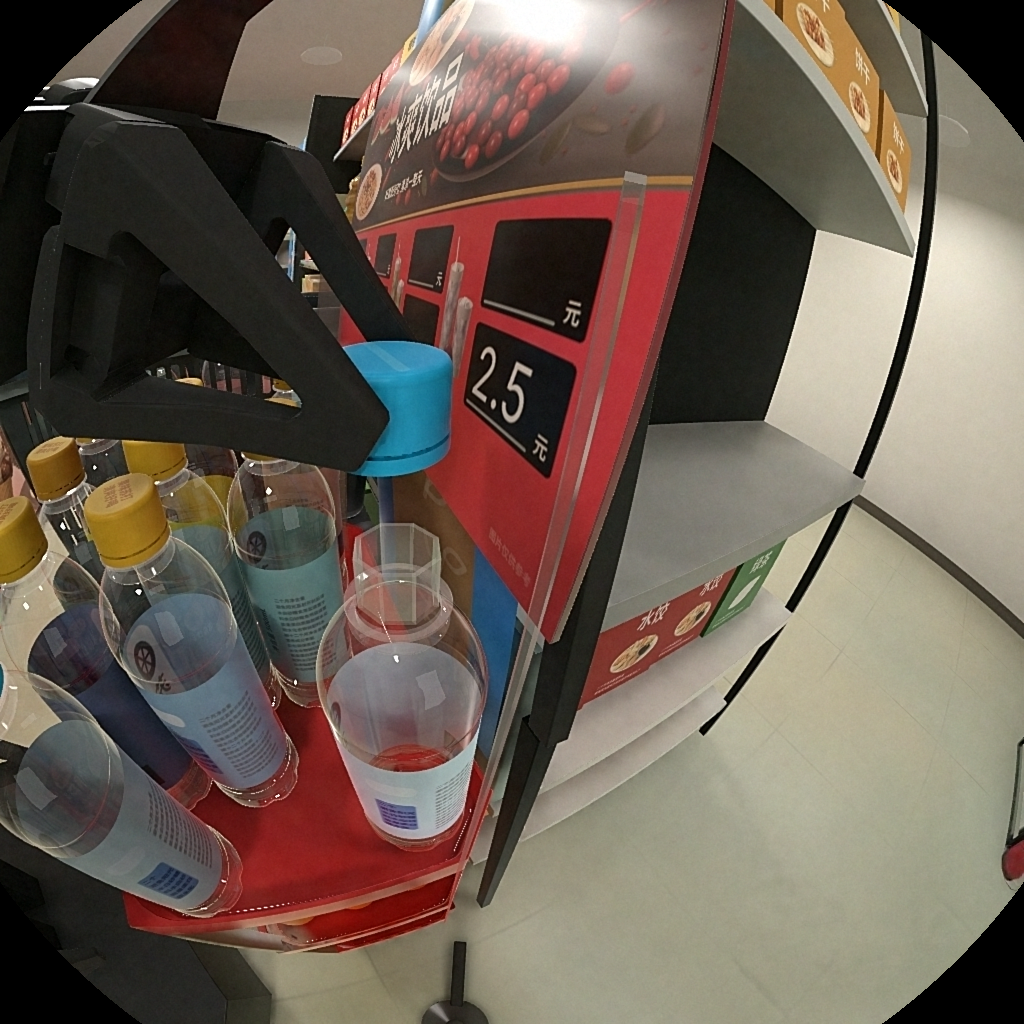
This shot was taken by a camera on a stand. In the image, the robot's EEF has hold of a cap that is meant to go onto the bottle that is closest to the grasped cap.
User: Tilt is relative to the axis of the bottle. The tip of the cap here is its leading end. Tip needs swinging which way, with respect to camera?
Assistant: Toward the camera.
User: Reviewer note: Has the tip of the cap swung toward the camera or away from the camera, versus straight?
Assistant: The tip has swung 3° away from the camera.
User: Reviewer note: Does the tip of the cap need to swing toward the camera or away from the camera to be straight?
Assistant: The tip needs to swing 3° toward the camera.
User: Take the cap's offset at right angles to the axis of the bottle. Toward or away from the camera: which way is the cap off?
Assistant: Away from the camera
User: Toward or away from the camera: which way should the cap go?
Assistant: Toward the camera
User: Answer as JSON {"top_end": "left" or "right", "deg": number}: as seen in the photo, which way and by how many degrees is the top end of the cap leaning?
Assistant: {"top_end": "left", "deg": 3}
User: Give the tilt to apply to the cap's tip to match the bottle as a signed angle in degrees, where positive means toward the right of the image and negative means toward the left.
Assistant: -3°
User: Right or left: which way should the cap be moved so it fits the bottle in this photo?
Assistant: right
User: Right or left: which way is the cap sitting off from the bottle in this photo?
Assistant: left
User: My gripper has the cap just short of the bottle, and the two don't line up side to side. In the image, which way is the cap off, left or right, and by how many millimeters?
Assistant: Left, 3 mm
